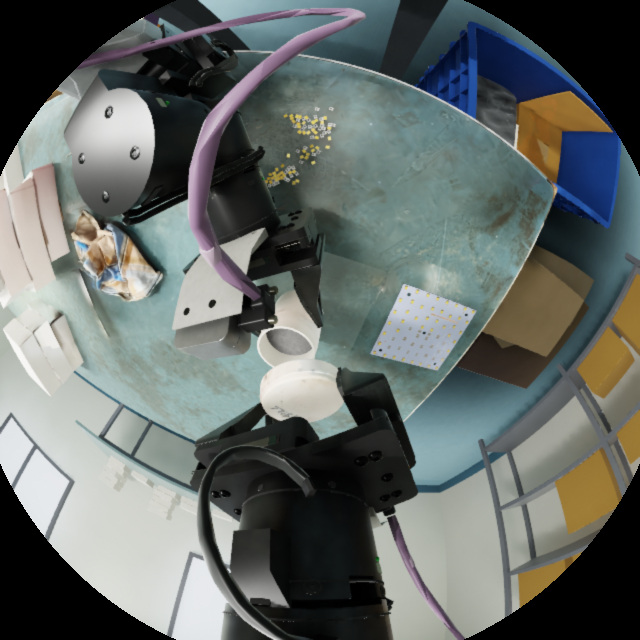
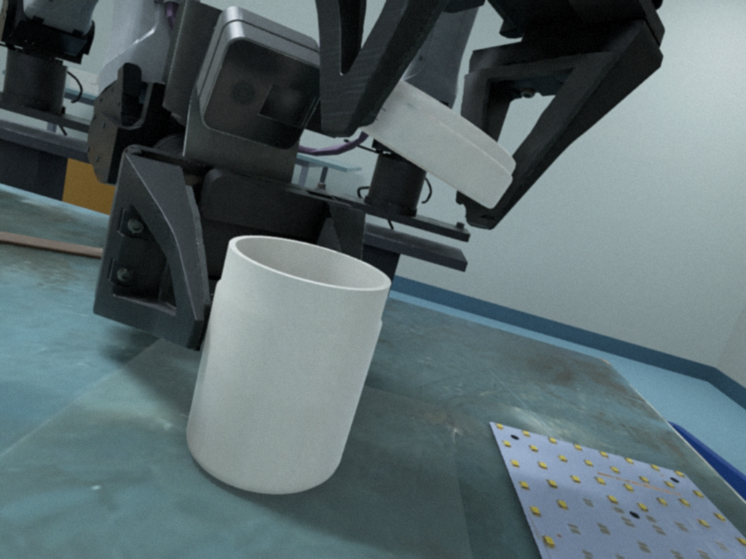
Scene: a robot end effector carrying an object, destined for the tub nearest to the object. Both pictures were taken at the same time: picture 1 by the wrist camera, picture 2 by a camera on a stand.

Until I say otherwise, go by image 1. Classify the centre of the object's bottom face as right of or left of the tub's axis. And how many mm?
20.9 mm right
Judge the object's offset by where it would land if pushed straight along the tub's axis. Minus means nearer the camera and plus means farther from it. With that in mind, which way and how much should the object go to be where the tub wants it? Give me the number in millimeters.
+5.9 mm
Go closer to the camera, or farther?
Farther.
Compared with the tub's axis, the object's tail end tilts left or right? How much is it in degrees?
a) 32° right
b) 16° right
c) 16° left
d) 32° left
b
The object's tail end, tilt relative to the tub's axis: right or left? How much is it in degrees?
16° right
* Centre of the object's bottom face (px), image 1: [302, 386]
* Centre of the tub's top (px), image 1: [285, 351]
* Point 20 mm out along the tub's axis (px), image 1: [280, 366]
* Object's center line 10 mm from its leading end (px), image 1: [303, 397]
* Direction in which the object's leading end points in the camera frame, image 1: [-0.15, -0.60, 0.79]
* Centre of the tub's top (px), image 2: [312, 260]
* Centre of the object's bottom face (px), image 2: [408, 158]
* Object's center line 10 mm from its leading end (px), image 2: [425, 130]
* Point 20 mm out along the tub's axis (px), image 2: [327, 200]
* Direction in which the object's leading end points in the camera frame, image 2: [-0.52, 0.83, 0.21]
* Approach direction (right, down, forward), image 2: [-0.27, 0.94, 0.23]
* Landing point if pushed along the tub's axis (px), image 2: [374, 274]
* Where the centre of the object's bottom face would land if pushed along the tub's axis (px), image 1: [309, 352]
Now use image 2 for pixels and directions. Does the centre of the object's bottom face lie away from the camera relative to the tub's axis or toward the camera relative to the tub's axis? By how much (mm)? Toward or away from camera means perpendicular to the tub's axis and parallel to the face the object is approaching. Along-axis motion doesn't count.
5.2 mm away
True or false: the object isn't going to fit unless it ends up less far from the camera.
True
